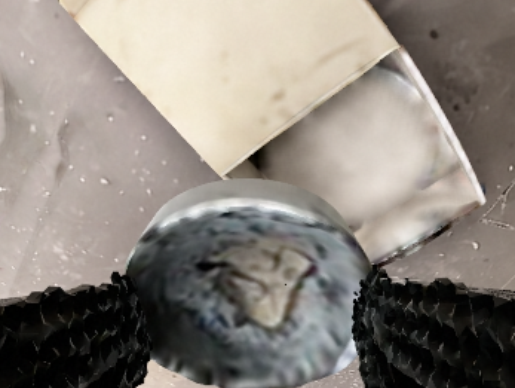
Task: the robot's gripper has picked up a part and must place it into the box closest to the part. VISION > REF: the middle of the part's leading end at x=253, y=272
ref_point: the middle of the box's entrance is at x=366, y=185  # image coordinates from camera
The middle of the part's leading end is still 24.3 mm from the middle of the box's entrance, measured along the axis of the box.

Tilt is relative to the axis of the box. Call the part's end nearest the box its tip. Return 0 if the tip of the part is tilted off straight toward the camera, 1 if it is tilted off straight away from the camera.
1

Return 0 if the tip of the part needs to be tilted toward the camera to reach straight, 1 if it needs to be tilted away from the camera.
0

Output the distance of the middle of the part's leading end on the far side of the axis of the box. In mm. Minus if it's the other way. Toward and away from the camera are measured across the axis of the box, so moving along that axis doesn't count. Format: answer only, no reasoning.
0.1

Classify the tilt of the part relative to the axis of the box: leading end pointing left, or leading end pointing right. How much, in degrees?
Left, 1 degree

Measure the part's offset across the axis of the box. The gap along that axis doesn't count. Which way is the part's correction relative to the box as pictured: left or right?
Right

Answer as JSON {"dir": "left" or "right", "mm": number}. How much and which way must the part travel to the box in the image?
{"dir": "right", "mm": 29.6}

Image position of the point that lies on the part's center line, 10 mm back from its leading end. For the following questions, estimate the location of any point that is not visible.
x=253, y=304

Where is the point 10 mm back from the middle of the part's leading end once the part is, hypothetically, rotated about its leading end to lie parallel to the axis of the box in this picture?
x=253, y=308

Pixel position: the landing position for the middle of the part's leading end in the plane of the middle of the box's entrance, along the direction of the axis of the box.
x=252, y=206
